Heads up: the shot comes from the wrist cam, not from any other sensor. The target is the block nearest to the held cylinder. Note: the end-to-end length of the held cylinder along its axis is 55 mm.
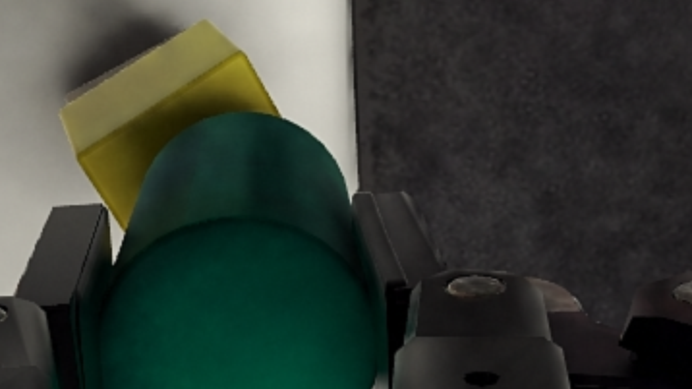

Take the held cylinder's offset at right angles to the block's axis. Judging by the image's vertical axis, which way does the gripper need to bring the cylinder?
Up
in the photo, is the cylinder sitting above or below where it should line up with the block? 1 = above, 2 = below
2
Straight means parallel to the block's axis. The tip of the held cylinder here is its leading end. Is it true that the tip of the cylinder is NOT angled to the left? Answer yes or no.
yes
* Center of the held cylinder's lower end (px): (243, 213)
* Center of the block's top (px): (208, 181)
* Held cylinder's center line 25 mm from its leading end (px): (243, 270)
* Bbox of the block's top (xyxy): [73, 49, 333, 309]
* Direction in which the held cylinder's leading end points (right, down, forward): [-0.04, -0.25, 0.97]
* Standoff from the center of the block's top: 11.7 mm
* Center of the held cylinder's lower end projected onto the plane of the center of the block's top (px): (224, 190)
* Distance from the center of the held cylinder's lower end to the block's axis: 3.1 mm
